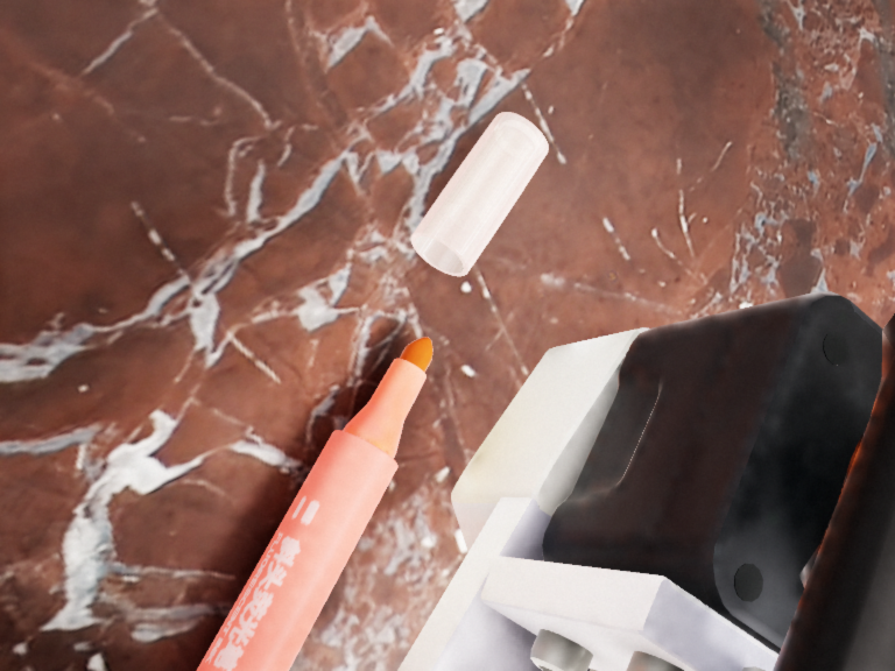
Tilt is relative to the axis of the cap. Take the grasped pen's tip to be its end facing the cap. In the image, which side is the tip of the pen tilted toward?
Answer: Left
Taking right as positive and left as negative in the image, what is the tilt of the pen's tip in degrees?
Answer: -4°
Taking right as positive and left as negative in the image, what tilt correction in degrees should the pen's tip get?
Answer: 4°
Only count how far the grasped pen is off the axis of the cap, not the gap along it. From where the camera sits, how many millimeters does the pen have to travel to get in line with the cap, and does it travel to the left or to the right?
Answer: 7.7 mm, to the left
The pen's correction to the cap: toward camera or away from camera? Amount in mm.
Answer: Toward camera, 1.8 mm.
